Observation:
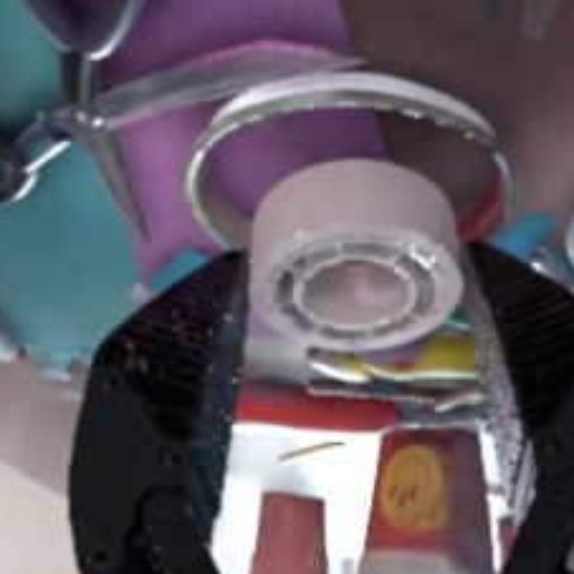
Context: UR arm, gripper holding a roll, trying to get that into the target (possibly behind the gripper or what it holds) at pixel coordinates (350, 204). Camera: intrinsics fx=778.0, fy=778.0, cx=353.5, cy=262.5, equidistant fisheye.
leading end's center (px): [354, 231]
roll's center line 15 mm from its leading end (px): [355, 277]
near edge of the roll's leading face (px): [356, 158]
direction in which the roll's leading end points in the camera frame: [-0.02, -0.78, 0.63]
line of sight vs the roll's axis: 49°
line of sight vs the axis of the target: 58°
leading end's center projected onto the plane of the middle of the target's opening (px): [354, 213]
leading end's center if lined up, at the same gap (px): [349, 223]

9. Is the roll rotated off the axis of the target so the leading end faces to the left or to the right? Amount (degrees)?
left, 3°

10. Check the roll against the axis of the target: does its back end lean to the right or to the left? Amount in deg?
right, 3°

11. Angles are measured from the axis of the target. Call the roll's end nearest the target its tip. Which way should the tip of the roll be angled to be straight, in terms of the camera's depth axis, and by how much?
Toward the camera, 11°

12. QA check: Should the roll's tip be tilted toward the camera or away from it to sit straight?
The tip should be tilted 11° toward the camera.

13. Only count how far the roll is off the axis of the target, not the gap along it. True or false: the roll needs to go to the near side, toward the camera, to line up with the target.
True
